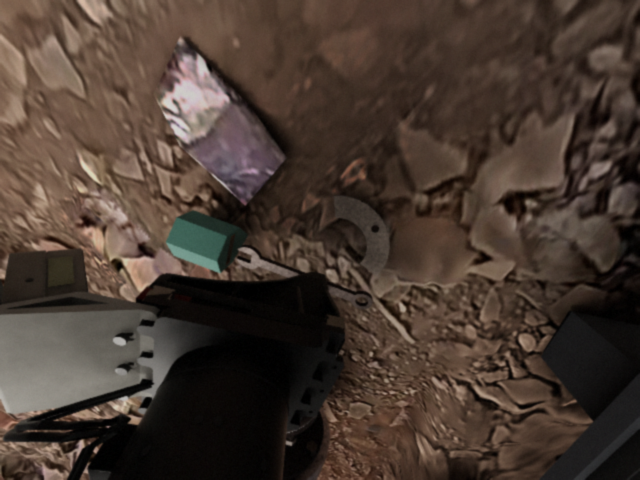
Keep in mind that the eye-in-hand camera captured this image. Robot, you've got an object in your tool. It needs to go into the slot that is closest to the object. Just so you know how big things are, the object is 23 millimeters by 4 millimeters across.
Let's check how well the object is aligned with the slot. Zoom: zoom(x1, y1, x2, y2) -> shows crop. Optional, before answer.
zoom(190, 200, 300, 310)
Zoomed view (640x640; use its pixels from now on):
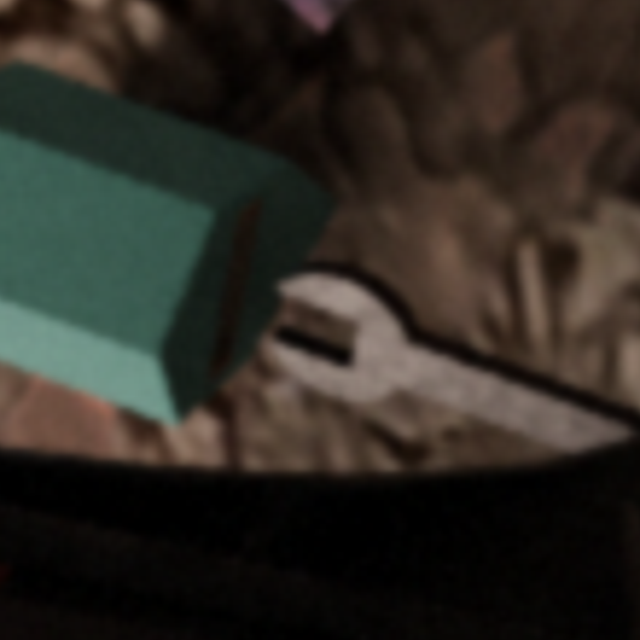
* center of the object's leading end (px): [278, 307]
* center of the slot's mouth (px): [234, 292]
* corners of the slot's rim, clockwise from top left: [237, 227], [258, 210], [231, 353], [210, 372]
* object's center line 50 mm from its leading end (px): [592, 426]
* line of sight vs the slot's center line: 71°
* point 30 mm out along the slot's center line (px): [423, 363]
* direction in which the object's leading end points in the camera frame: [-0.94, -0.35, 0.02]
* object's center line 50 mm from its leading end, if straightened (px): [592, 425]
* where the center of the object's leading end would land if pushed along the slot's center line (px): [238, 292]
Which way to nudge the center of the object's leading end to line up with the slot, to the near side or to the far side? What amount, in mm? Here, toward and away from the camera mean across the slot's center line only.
Can't tell exactly from this view: probably between 4.0 mm to the near side and 7.0 mm to the far side. A closer look or another angle would help.
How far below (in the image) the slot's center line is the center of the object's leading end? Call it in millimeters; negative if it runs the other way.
-0.2
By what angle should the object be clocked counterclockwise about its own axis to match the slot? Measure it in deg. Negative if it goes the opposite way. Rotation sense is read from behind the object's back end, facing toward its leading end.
-11
